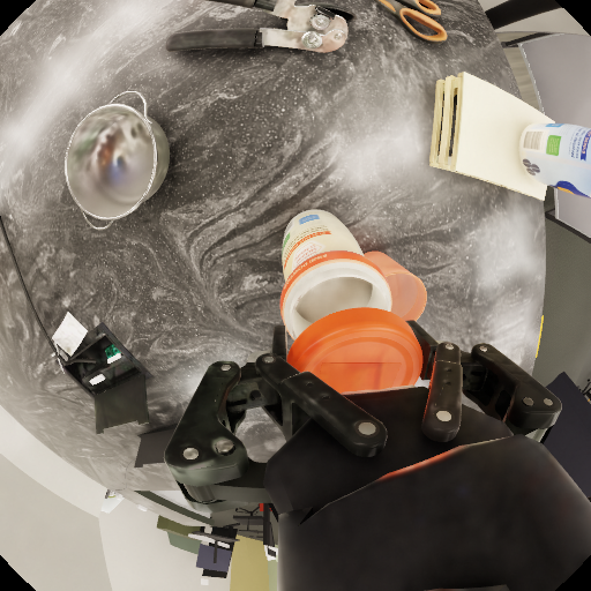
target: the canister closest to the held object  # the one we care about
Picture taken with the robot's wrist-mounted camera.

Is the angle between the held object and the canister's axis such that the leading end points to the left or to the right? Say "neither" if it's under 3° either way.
neither
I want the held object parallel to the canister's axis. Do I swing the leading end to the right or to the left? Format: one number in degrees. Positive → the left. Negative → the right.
1
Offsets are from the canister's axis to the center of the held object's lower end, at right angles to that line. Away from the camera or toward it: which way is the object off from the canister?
away
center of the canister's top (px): [341, 320]
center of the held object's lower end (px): [353, 364]
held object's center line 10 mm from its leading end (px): [356, 377]
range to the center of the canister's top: 17.0 cm
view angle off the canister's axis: 37°
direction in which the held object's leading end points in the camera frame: [-0.03, -0.48, 0.87]
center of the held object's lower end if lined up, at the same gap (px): [351, 353]
